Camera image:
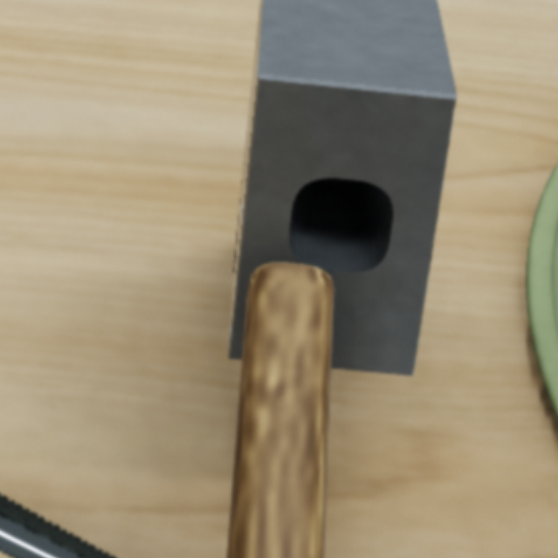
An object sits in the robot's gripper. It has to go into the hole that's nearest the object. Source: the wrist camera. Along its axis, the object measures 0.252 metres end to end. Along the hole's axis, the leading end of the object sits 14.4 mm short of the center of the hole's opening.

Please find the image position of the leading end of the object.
(290, 290)

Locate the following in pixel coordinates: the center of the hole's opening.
(340, 226)

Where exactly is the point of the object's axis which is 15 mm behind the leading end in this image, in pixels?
(283, 420)

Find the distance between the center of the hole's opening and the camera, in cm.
16.8 cm

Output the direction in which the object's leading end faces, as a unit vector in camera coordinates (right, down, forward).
[0.01, -0.65, 0.76]

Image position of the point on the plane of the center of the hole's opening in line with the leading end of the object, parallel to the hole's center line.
(291, 219)

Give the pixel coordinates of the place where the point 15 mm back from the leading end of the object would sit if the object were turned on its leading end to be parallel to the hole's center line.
(288, 379)

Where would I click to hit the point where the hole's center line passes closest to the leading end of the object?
(343, 298)

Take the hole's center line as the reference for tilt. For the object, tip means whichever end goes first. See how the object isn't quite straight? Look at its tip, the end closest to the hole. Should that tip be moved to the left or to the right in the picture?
Left

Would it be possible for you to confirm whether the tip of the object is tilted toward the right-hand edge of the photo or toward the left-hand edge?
It is tilted toward the right-hand edge.

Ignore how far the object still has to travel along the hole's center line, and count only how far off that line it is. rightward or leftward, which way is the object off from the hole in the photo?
leftward

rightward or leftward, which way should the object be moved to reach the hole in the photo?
rightward

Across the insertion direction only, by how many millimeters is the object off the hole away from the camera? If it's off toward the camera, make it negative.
-0.8 mm

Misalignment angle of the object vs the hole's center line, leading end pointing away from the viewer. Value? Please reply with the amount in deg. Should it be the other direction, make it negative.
-16

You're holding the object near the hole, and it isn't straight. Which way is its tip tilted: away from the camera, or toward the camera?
toward

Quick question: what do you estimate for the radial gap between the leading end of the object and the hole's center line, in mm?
4.6
